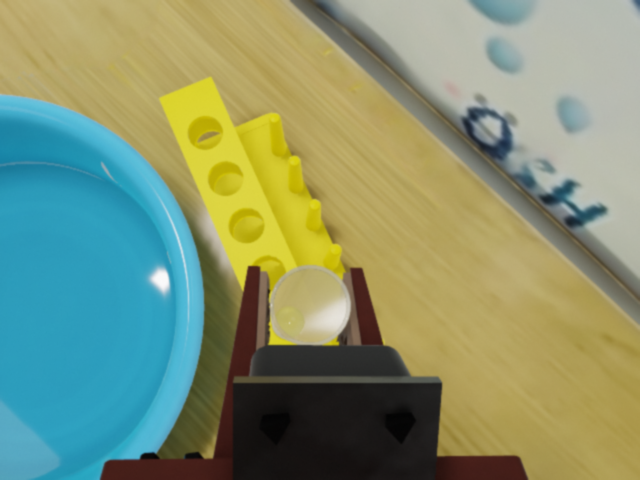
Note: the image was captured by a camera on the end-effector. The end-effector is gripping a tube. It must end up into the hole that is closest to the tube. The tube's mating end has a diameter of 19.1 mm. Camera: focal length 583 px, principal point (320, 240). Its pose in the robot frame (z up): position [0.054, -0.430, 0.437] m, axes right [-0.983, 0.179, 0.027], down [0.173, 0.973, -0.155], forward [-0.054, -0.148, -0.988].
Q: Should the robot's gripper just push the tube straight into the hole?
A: No. Swing the tube's back end 3 degrees left, pivoting on its leading end. Then slide it straight in.

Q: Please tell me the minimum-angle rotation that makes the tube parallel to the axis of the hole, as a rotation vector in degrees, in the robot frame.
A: [0, 3, 0]

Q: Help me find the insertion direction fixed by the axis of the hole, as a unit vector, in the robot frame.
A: [0.00, 0.00, -1.00]
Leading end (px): (288, 322)
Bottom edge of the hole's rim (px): (289, 341)
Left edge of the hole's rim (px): (270, 322)
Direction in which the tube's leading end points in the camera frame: [-0.08, 0.16, 0.98]
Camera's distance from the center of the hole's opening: 34.5 cm
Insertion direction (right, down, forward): [-0.03, 0.16, 0.99]
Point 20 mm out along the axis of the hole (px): (288, 322)

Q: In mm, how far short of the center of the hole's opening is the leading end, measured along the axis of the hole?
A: Hard to tell when looking along the axis: probably 0 to 26 mm. A side view would help.
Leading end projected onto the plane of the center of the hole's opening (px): (288, 322)
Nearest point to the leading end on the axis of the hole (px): (289, 322)
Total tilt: 3 degrees
